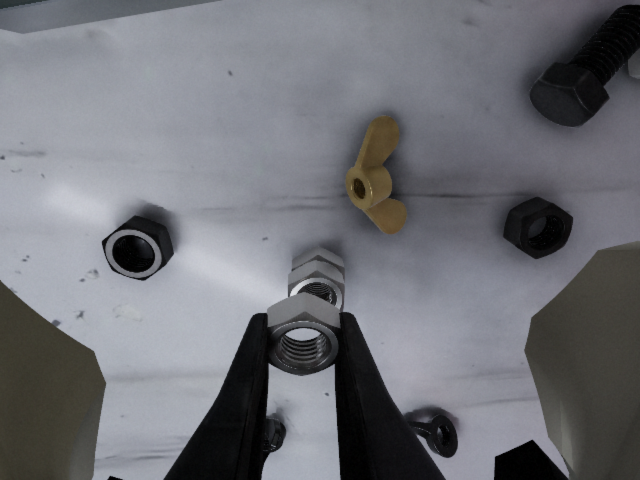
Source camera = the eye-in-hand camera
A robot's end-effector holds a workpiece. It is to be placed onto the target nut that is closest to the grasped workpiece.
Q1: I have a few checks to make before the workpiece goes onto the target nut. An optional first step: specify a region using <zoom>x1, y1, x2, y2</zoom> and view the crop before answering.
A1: <zoom>200, 180, 400, 380</zoom>
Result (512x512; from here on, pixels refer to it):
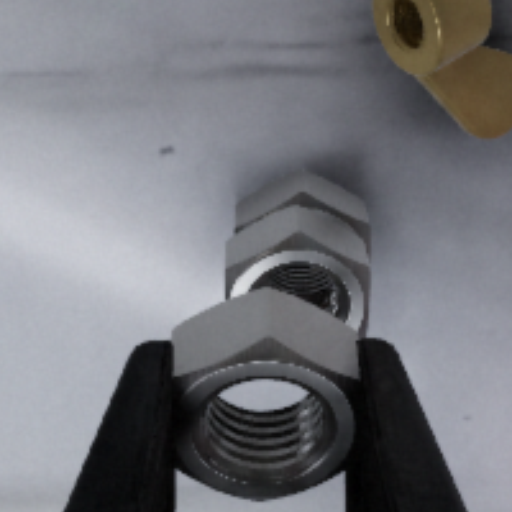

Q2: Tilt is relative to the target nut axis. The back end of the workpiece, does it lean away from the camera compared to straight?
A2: Yes

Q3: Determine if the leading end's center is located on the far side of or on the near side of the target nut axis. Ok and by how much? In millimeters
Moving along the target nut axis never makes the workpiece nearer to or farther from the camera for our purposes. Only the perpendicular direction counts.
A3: near side, 8.7 mm

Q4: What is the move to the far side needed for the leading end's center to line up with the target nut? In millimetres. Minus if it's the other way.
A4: +8.7
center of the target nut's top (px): x=296, y=308
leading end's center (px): x=263, y=363
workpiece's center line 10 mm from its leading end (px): x=264, y=419
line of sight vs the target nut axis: 32°
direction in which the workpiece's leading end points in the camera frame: [-0.05, -0.47, 0.88]
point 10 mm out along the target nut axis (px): x=299, y=344
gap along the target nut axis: 26.5 mm
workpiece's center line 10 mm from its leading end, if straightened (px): x=264, y=413
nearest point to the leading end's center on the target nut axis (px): x=306, y=414
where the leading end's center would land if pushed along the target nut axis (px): x=260, y=263
